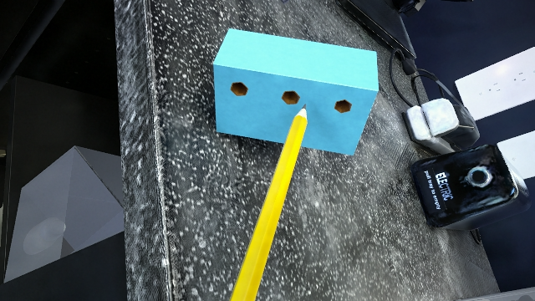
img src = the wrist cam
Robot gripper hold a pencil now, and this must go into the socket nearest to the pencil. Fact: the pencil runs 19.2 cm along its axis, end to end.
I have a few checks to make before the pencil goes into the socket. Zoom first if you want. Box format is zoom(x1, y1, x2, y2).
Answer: zoom(250, 70, 350, 170)
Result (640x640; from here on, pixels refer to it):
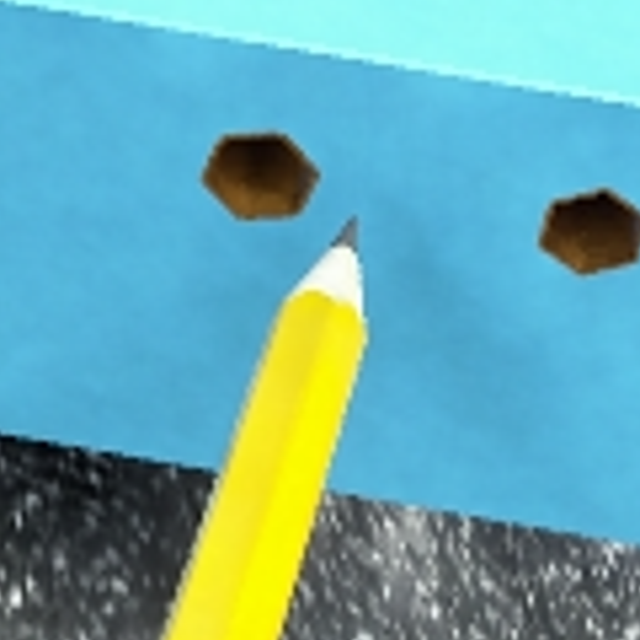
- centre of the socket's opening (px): (259, 176)
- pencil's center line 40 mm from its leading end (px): (247, 550)
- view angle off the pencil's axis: 34 degrees
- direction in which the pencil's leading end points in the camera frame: [0.25, -0.63, 0.74]
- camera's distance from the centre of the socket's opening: 18.9 cm
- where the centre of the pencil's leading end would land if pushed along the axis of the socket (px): (361, 166)
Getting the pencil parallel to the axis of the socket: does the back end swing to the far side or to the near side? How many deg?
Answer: far side, 7 degrees
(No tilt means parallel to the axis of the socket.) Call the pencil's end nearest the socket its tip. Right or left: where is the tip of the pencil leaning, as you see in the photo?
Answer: right
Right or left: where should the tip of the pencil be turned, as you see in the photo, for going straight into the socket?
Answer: left
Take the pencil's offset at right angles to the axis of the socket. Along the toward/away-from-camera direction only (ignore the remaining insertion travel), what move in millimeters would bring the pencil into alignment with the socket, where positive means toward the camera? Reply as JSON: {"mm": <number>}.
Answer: {"mm": -2.7}
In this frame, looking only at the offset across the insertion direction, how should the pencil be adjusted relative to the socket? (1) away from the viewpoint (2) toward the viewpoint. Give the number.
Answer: 1
